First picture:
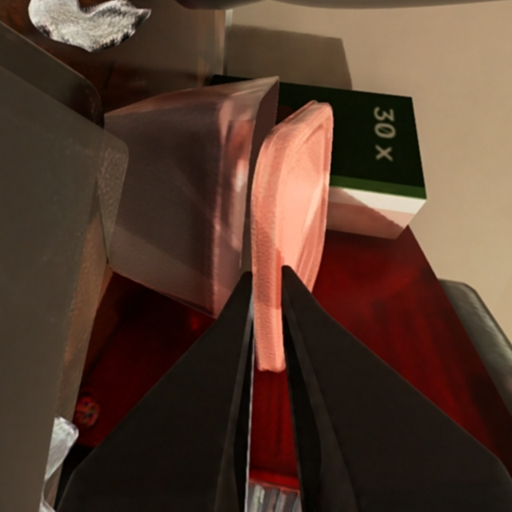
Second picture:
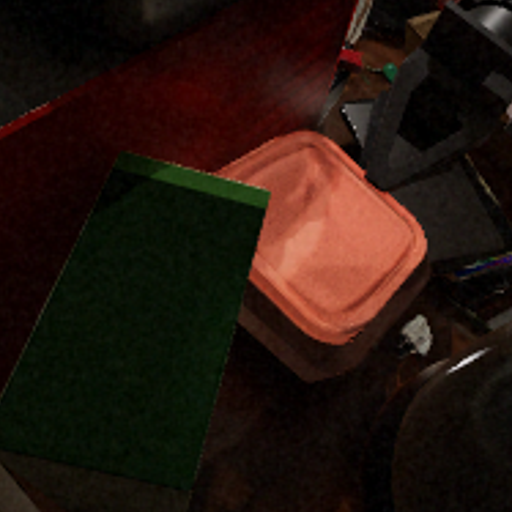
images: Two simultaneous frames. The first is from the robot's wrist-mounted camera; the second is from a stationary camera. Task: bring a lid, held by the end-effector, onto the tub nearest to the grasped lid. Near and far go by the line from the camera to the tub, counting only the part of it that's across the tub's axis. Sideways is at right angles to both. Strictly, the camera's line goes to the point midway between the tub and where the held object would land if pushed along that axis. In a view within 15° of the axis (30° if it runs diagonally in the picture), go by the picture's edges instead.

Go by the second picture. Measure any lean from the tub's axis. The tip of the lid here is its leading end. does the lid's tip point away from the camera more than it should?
no
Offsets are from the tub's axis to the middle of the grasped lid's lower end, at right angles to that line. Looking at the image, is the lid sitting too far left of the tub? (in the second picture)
Yes
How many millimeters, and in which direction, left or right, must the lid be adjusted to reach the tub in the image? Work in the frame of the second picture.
12.3 mm, right
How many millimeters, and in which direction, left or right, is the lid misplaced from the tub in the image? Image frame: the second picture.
12.3 mm, left
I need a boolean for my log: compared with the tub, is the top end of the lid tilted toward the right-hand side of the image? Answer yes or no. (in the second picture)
yes
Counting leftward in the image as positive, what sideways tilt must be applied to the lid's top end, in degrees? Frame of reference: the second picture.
10°
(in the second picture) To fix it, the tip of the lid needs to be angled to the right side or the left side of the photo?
It needs to be angled to the right side.
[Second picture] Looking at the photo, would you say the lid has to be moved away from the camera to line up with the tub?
No
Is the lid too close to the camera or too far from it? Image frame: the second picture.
Too far
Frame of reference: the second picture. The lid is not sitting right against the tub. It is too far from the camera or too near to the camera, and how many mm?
Too far from the camera, by 6.1 mm.
